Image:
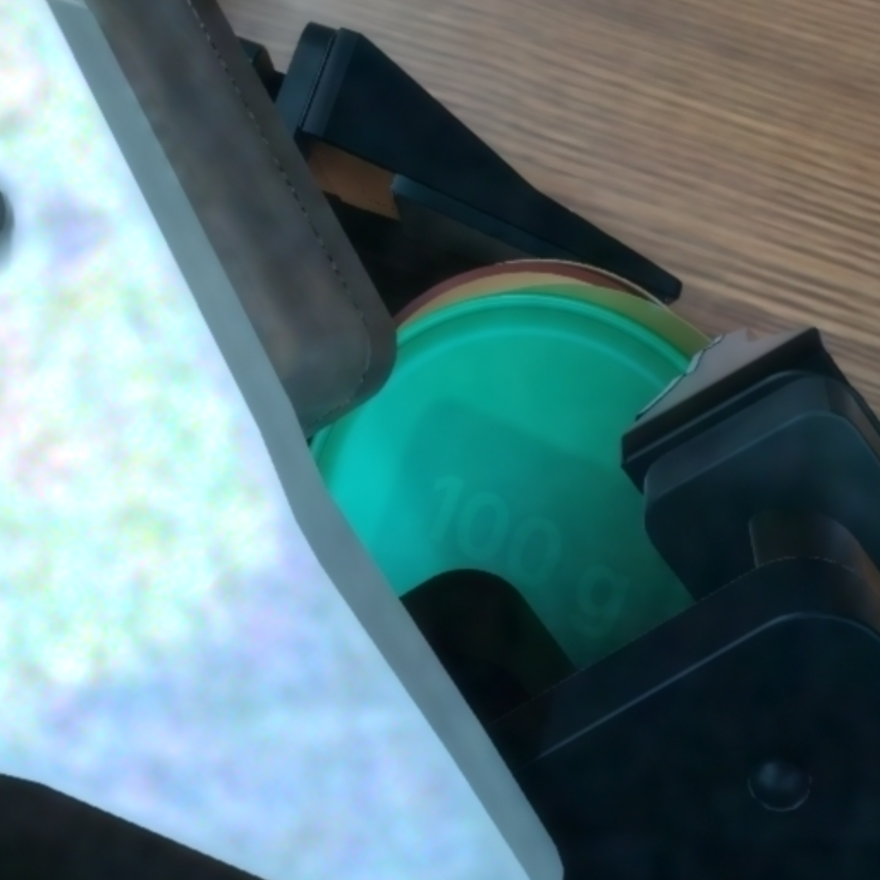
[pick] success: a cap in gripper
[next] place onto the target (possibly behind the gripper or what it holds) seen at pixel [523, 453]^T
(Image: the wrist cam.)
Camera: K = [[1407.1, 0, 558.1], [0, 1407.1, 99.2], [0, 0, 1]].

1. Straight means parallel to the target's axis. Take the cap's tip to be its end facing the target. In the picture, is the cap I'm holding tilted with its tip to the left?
No
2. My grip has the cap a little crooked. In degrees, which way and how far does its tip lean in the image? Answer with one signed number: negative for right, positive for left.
-12.1°
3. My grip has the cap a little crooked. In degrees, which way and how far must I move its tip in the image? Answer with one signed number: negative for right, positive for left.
12.1°
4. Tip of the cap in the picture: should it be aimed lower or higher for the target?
lower
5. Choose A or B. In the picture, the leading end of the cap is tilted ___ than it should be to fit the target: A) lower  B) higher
B
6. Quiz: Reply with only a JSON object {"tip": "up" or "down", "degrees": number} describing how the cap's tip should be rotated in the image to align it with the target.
{"tip": "down", "degrees": 8.5}
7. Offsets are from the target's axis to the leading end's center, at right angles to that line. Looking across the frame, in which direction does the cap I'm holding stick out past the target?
To the right.
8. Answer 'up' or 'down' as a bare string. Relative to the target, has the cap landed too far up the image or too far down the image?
down
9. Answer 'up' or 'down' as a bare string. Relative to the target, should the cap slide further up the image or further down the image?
up
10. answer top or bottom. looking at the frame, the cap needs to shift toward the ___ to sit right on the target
top
